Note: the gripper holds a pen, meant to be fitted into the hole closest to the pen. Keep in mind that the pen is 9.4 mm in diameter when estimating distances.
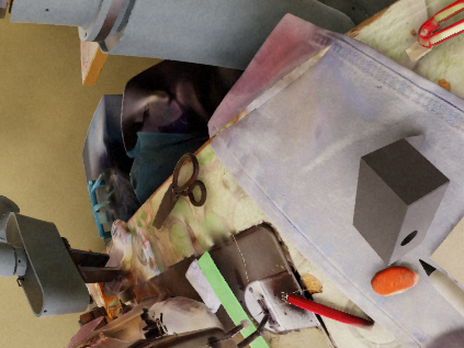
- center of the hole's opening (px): (409, 238)
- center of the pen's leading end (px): (418, 259)
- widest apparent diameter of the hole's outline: 23 px
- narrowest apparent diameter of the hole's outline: 6 px
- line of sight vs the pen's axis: 70°
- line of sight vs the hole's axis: 74°
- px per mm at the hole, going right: 1.8
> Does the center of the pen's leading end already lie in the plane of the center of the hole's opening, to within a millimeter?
no
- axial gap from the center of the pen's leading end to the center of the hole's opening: 12.7 mm
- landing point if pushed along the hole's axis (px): (404, 242)
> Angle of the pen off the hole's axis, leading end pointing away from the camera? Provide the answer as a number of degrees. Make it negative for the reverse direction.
8
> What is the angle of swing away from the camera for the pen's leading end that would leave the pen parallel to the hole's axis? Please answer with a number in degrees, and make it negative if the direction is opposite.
-8
